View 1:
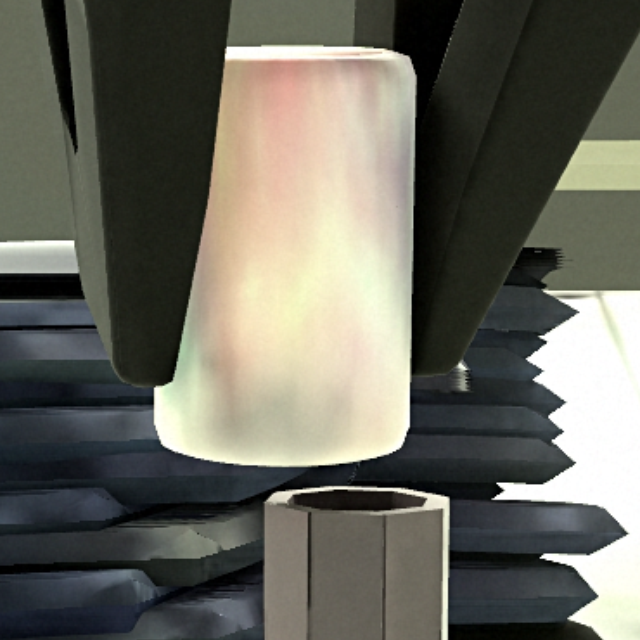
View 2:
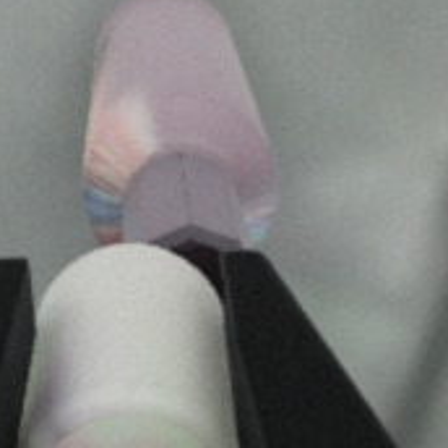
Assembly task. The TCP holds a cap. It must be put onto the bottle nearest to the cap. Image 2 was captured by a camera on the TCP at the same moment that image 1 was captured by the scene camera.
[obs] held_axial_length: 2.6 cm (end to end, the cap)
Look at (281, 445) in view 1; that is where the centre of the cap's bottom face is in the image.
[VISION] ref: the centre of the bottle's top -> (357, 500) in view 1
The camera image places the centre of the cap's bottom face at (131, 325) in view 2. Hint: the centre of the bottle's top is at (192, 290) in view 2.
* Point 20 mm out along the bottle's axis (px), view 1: (360, 202)
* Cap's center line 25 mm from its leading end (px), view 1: (285, 66)
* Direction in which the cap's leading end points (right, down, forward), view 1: [0.01, 0.98, 0.19]
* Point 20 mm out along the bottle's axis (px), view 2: (204, 393)
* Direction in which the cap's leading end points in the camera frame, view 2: [-0.01, -0.22, 0.98]
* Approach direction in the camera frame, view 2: [-0.02, -0.16, 0.99]
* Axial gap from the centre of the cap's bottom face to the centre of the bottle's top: 4.1 mm
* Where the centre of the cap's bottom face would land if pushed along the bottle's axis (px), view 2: (131, 307)
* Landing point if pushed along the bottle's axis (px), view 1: (280, 505)
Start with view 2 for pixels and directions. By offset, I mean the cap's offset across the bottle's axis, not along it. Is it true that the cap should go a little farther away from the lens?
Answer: No
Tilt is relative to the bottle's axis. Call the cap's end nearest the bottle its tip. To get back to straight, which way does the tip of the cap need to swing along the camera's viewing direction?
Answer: Away from the camera
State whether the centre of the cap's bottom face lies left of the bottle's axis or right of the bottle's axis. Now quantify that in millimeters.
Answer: Left, 5.7 mm
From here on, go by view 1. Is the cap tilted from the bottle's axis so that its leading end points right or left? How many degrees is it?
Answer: 0°
